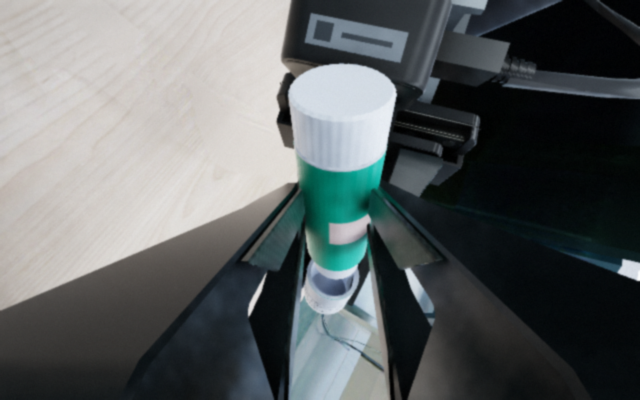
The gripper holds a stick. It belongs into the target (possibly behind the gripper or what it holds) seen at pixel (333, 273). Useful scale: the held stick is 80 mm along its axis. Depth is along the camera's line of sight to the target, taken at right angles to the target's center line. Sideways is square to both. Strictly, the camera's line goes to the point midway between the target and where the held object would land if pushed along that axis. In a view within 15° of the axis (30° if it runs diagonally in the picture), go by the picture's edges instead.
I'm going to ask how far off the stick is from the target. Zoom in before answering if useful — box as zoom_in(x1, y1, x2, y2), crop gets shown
zoom_in(240, 80, 480, 320)
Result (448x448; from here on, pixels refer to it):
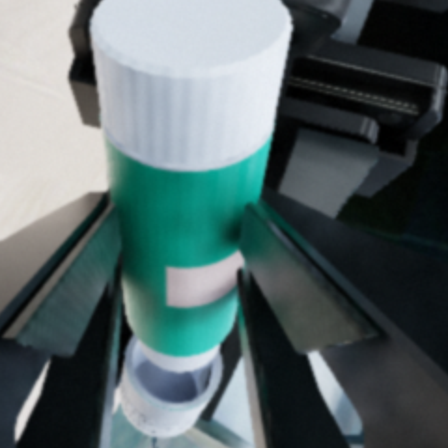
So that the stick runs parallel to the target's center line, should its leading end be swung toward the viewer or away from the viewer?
Away
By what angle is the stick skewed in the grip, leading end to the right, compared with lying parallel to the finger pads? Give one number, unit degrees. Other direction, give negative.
-1
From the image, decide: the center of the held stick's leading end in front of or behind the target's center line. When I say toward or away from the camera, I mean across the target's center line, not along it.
Behind
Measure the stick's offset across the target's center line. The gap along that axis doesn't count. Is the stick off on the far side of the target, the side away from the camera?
Yes
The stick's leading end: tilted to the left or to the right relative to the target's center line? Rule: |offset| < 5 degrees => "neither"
Right
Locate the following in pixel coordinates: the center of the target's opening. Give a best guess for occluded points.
x=174, y=360
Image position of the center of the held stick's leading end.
x=179, y=332
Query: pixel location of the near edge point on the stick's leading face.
x=165, y=369
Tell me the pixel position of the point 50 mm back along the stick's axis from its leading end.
x=184, y=188
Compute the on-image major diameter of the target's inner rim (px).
86 px
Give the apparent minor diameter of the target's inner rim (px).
80 px
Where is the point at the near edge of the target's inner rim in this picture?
x=159, y=400
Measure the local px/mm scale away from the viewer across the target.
3.8
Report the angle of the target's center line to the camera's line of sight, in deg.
21 degrees
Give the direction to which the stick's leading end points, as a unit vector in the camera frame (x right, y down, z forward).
[0.03, 0.63, 0.78]
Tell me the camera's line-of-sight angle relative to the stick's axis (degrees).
27 degrees
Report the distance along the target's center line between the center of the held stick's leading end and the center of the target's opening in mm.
10.6 mm
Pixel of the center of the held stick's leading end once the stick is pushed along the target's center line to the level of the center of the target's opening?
x=173, y=348
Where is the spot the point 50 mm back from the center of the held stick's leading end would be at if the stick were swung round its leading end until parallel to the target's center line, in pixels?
x=224, y=207
